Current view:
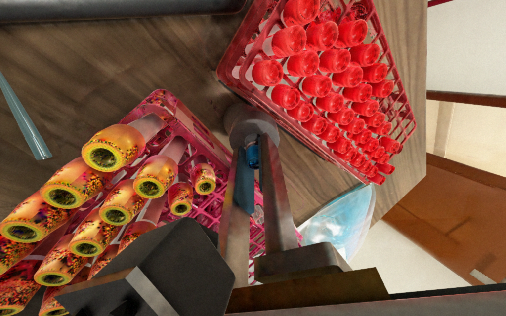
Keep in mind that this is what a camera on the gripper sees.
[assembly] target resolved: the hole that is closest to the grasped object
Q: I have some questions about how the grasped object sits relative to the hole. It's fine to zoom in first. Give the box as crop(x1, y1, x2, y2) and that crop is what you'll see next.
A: crop(210, 90, 310, 190)
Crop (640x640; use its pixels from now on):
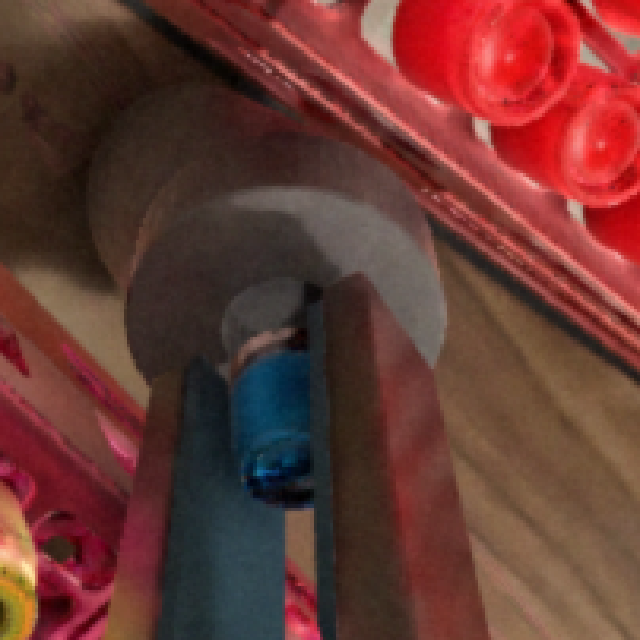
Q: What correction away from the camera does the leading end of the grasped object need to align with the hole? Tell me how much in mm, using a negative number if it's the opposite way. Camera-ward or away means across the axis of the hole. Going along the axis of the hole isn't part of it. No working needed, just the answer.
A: +1.8
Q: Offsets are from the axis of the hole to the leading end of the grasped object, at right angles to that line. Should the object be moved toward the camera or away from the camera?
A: away from the camera
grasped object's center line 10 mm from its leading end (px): [294, 424]
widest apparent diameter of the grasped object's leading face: 123 px
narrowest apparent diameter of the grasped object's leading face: 93 px
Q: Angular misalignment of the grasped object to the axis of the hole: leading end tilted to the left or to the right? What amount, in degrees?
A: 1.8° left
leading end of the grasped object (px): [291, 373]
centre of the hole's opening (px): [284, 332]
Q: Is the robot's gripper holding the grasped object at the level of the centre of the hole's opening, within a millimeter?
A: no
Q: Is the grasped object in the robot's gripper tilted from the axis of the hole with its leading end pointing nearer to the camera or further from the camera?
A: nearer
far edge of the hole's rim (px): [285, 382]
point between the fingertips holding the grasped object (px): [291, 379]
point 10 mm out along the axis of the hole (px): [285, 374]
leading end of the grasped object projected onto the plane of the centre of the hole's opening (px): [290, 321]
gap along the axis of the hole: 12.1 mm
